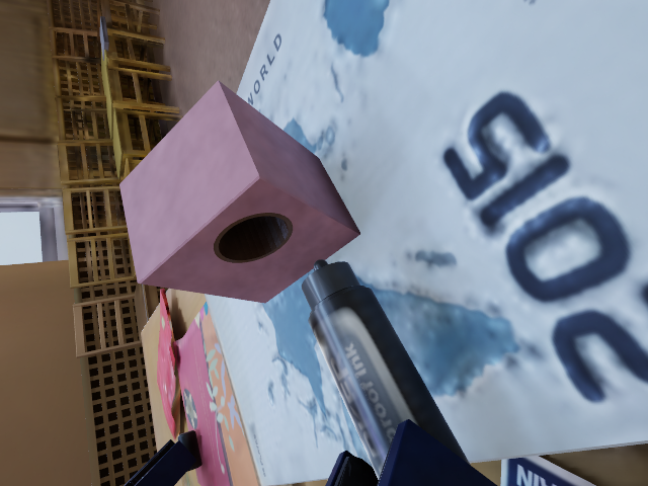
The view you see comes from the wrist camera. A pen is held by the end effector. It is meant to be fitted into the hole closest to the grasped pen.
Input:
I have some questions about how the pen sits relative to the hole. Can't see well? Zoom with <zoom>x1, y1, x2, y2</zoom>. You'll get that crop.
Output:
<zoom>150, 110, 510, 470</zoom>
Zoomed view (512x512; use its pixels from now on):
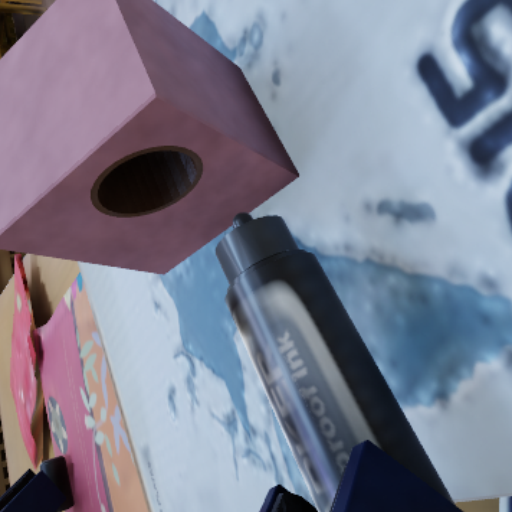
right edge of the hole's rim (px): [196, 164]
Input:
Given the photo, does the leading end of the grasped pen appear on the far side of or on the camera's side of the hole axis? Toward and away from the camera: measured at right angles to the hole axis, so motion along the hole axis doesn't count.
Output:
far side
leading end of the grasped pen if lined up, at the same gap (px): [166, 231]
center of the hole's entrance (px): [148, 184]
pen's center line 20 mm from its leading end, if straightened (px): [277, 297]
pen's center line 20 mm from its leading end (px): [280, 296]
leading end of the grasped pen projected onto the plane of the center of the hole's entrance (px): [218, 170]
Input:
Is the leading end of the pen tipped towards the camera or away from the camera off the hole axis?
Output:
towards
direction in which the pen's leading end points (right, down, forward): [-0.42, -0.79, 0.44]
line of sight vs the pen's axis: 66 deg
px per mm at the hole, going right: 4.8
